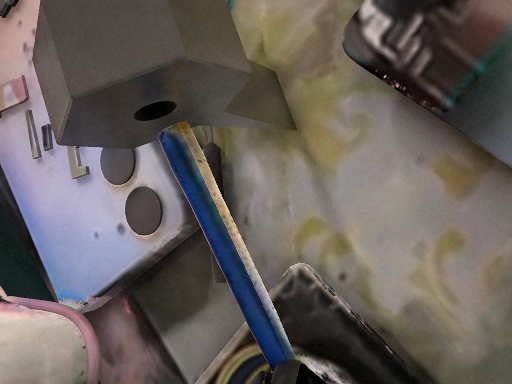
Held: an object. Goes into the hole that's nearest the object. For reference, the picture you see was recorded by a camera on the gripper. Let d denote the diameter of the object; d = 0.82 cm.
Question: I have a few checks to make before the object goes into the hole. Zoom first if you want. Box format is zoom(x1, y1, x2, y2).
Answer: zoom(30, 70, 250, 290)
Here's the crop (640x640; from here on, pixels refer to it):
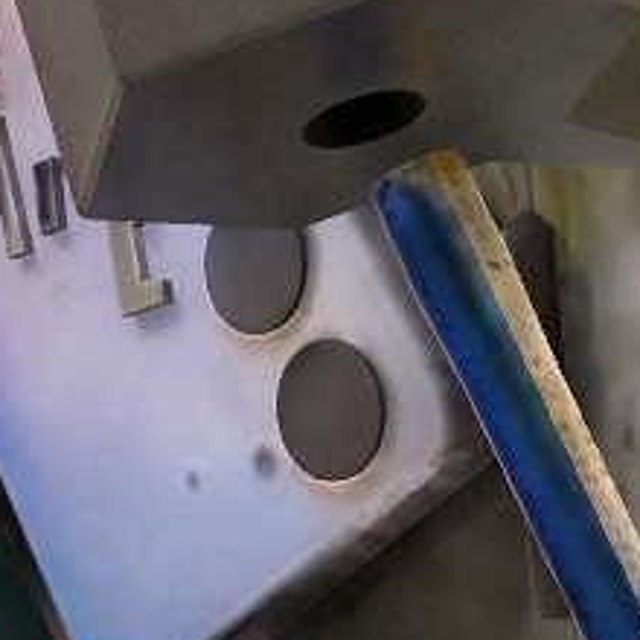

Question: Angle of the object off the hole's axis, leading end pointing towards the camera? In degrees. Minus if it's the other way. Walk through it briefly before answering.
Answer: If it were straight, the object would be seen about 71° from end-on
It's seen about 75° from end-on
Its tail end leans 75 - 71 = 4° away from the camera, so its leading end points towards the camera
So: 4

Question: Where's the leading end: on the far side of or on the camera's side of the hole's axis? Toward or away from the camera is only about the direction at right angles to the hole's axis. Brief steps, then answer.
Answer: Leading end at (414, 174), hole at (364, 119)
Gap along the axis ≈ 3.1 mm
Pushed straight in, it lands at (403, 140)
Its miss has a component of 30.5 px away from the camera
Scale that way ≈ 4.42 px/mm
Offset = 30.5 / 4.42 = 6.9 mm
So: far side

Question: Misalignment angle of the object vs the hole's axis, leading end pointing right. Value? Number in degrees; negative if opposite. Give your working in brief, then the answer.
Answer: Leading end at (414, 174)
30 mm back along its center line: (572, 506)
If it were straight, that would be at (530, 522)
The difference has a component of 45.0 px right
At about 12.7 px/mm, that's 45.0 / 12.7 = 3.5 mm
Its tail end leans asin(3.5 / 30) = 7° that way, so its leading end points left
So: -7

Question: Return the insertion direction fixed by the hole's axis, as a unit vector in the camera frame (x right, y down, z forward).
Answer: [-0.33, -0.93, 0.17]

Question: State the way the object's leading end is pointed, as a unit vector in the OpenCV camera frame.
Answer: [-0.43, -0.89, 0.10]
